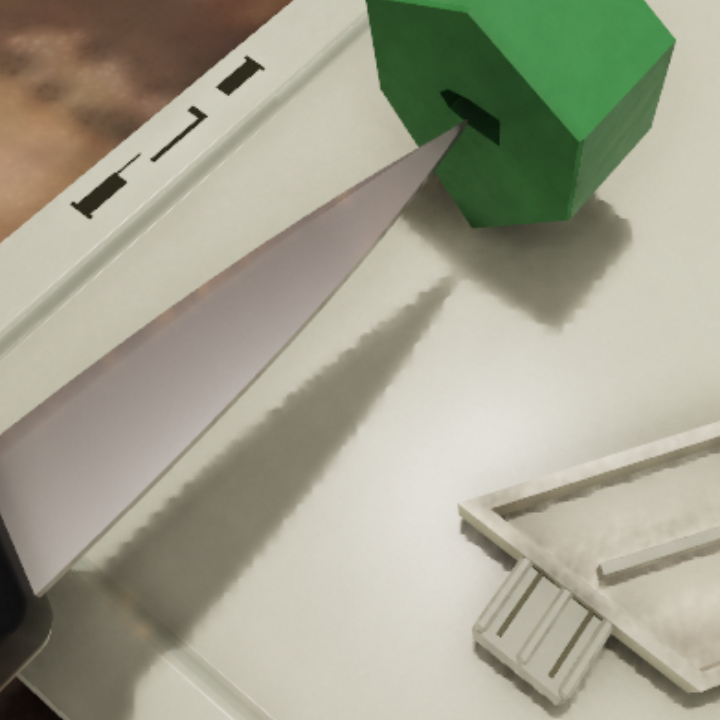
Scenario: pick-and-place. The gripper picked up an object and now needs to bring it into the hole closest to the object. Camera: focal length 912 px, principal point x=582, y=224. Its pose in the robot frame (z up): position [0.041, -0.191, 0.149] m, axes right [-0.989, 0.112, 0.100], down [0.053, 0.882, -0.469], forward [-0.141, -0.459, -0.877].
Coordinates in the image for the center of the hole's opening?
x=469, y=112

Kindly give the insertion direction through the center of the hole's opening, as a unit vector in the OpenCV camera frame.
[0.59, -0.68, 0.43]

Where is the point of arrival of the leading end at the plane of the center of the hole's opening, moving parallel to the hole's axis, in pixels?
x=470, y=117

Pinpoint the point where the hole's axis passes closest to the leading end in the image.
x=465, y=116

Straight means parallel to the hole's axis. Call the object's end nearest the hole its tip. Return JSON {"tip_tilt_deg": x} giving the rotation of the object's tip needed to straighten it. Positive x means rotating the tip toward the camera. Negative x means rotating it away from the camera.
{"tip_tilt_deg": 3.0}

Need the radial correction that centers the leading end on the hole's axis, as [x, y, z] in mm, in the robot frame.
[0.2, -0.2, 1.0]

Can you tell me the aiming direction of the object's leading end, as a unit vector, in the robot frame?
[-0.70, -0.71, -0.07]

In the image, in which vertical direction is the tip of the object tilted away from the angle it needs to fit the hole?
Down

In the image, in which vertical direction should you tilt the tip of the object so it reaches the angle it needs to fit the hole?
Up

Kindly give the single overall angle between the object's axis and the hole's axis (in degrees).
4.4
